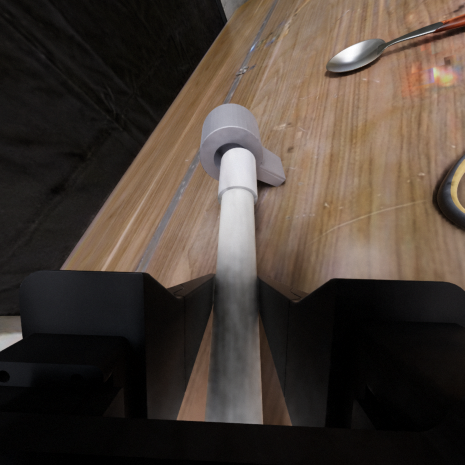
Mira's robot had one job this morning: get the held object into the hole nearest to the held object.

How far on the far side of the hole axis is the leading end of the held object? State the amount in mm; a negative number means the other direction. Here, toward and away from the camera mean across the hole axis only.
-0.1
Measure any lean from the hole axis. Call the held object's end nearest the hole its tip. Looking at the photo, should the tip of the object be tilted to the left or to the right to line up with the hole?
To the left.
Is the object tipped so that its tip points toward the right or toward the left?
Its tip points toward the right.
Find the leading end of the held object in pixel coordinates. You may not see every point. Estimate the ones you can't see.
(238, 163)
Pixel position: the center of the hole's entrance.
(231, 160)
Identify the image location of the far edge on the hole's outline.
(232, 174)
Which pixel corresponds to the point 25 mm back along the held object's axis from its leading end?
(237, 183)
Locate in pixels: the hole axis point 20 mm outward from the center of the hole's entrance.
(231, 174)
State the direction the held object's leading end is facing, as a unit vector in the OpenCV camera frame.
[0.03, -0.89, 0.45]
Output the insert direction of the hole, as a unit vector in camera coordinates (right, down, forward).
[-0.03, -0.89, 0.46]
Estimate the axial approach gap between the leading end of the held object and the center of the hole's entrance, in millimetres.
6.1 mm
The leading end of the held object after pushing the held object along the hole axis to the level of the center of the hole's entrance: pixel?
(237, 159)
